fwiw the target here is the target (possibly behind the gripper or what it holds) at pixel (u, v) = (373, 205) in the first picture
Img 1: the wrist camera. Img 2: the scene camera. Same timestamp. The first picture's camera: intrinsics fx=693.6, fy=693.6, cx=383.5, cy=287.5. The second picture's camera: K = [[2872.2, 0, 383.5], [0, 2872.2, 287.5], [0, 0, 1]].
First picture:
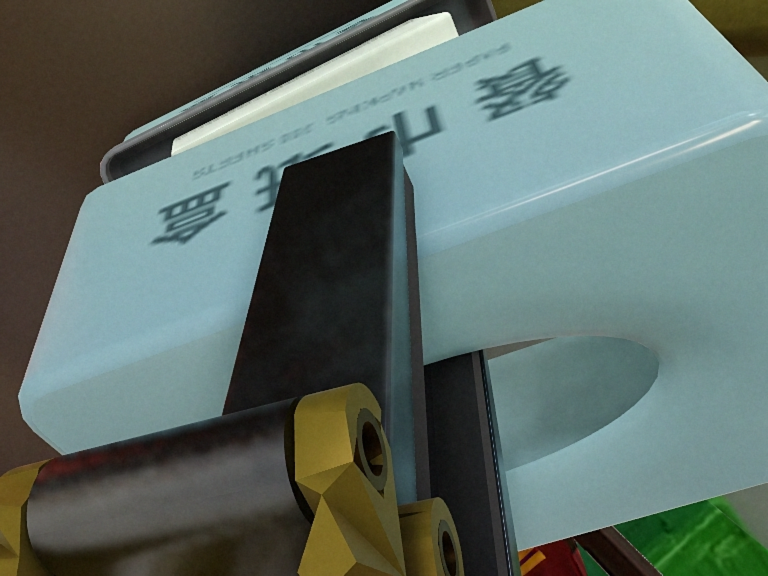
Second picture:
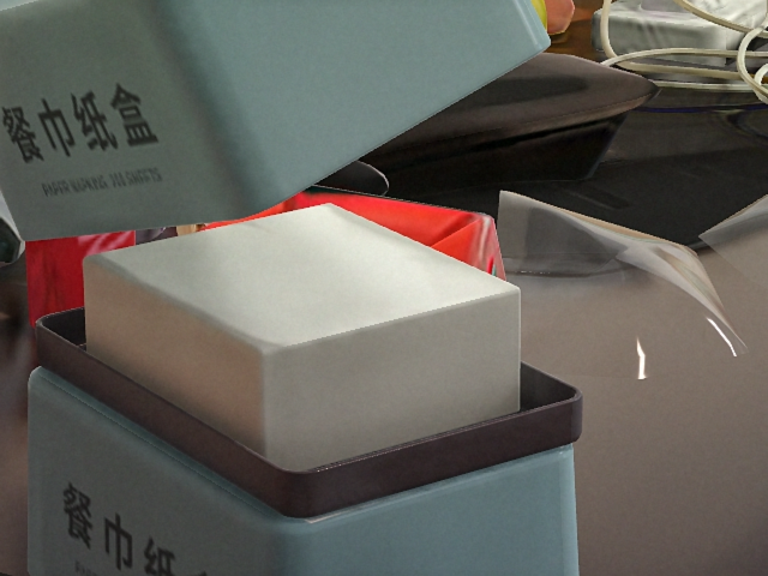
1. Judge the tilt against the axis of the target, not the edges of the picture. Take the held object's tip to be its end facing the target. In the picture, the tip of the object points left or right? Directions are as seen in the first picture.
right
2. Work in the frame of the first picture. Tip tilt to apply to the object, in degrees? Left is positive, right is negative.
+9.3°
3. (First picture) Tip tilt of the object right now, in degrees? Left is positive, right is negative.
-9.3°
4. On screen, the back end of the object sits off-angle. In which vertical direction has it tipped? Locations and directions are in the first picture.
Down
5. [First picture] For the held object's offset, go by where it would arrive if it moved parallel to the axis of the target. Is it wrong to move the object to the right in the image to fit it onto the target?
Yes
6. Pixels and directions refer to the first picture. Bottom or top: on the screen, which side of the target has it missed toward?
bottom
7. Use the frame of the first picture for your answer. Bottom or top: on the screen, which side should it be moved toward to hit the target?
top
